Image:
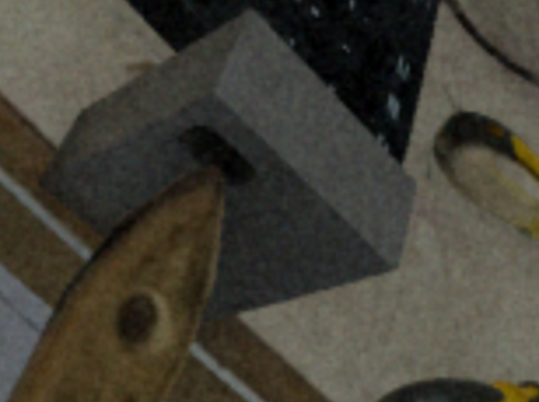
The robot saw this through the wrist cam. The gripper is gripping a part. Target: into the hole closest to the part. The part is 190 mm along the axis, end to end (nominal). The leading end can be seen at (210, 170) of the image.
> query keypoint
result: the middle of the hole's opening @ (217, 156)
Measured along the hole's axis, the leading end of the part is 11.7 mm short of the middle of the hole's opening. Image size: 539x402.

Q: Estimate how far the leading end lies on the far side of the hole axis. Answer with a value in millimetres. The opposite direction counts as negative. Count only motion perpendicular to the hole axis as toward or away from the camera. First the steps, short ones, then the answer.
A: Leading end at (210, 170), hole at (217, 156)
Gap along the axis ≈ 11.7 mm
Pushed straight in, it lands at (230, 124)
Its miss has a component of 35.2 px to the near side
Scale that way ≈ 3.45 px/mm
Offset = 35.2 / 3.45 = 10.2 mm
Answer: -10.2

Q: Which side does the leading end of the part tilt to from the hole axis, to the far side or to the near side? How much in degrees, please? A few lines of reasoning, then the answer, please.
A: Leading end at (210, 170)
30 mm back along its center line: (139, 310)
If it were straight, that would be at (149, 309)
The difference has a component of 5.1 px to the far side
At about 3.0 px/mm, that's 5.1 / 3.0 = 1.7 mm
Its tail end leans asin(1.7 / 30) = 3° that way, so its leading end points to the near side
Answer: Near side, 3 degrees

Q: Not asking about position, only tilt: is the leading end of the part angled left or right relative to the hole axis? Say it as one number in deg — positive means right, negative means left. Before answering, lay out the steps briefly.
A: Leading end at (210, 170)
30 mm back along its center line: (139, 310)
If it were straight, that would be at (149, 309)
The difference has a component of 8.9 px left
At about 6.43 px/mm, that's 8.9 / 6.43 = 1.4 mm
Its tail end leans asin(1.4 / 30) = 3° that way, so its leading end points right
Answer: 3
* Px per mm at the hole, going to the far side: 3.3
